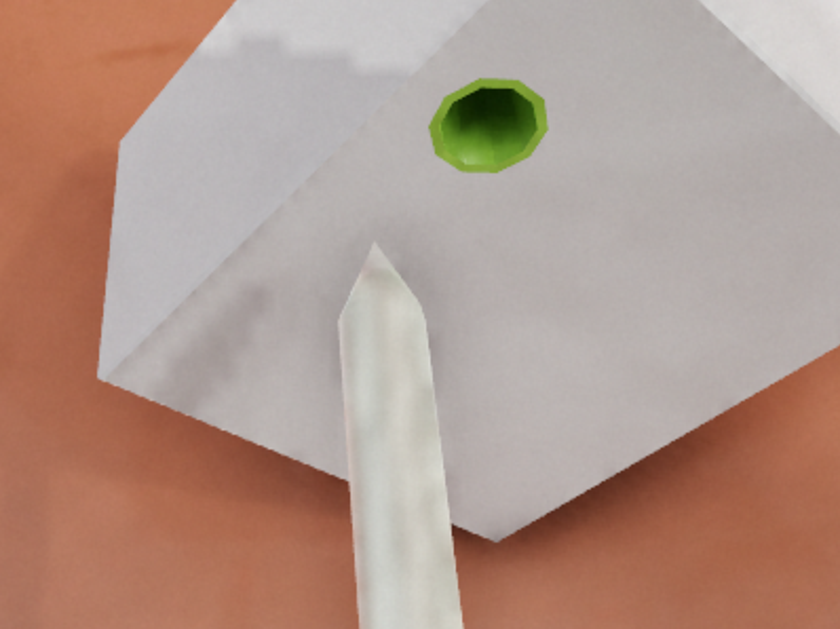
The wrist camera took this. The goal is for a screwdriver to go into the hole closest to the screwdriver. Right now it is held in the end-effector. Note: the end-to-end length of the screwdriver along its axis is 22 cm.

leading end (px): (374, 241)
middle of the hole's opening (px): (488, 127)
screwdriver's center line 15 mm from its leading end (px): (394, 457)
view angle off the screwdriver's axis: 46°
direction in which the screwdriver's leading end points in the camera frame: [-0.08, -0.84, 0.54]
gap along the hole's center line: 8.5 mm
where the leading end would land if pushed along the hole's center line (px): (366, 140)
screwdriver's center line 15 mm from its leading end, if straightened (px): (391, 456)

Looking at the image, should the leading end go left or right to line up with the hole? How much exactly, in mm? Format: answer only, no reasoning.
right, 7.5 mm

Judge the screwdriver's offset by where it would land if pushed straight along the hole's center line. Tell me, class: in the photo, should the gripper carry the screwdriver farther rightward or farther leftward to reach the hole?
It should carry it farther rightward.
